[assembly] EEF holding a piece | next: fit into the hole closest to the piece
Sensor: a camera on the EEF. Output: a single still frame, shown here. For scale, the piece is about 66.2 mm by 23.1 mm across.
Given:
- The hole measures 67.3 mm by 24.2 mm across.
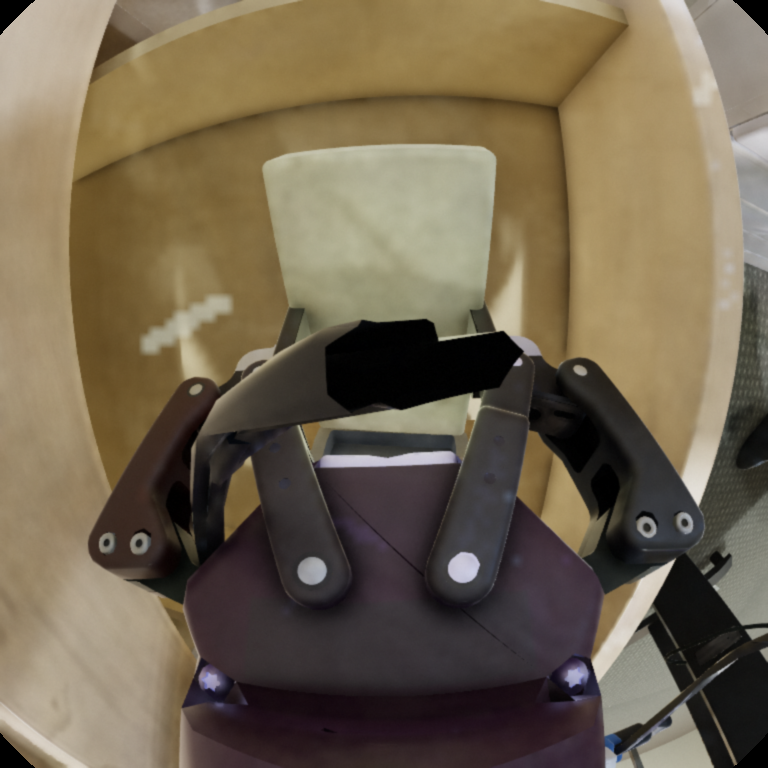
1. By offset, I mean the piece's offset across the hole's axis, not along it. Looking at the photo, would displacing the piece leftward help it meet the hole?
Yes

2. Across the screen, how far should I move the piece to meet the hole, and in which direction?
2.4 mm to the left

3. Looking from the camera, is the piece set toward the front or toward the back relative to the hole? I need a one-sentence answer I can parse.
It is set toward the back.

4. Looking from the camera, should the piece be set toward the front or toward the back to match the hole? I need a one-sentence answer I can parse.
It should be set toward the front.

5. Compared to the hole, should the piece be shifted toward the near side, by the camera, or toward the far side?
Toward the near side, 3.4 mm.

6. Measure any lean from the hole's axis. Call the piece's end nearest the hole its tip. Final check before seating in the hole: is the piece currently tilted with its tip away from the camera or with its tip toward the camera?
It is tilted with its tip 2° away from the camera.

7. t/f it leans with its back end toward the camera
true

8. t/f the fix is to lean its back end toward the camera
false
